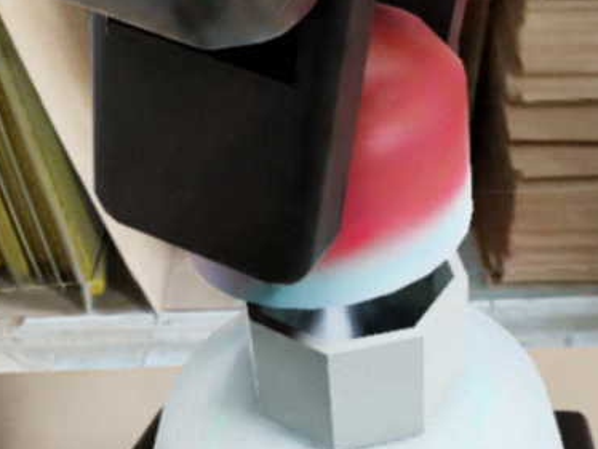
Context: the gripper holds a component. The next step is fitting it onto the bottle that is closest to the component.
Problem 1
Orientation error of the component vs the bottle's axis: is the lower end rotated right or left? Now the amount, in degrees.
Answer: Right, 2°
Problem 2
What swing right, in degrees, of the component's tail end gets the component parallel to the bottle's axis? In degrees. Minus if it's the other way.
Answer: 2
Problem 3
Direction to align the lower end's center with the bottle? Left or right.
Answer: Right
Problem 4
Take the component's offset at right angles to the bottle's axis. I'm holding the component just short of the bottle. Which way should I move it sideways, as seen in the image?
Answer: Right.
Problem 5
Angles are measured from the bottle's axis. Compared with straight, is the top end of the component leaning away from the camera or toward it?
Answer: Away
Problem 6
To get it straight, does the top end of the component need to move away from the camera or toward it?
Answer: Toward
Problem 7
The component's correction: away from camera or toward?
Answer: Toward the camera.
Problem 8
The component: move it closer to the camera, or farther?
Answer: Closer
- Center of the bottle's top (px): (351, 266)
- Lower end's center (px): (331, 216)
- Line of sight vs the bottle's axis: 47°
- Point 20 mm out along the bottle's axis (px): (342, 116)
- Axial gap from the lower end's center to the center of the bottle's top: 6.4 mm
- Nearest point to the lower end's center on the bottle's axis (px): (348, 221)
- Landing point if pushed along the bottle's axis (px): (334, 261)
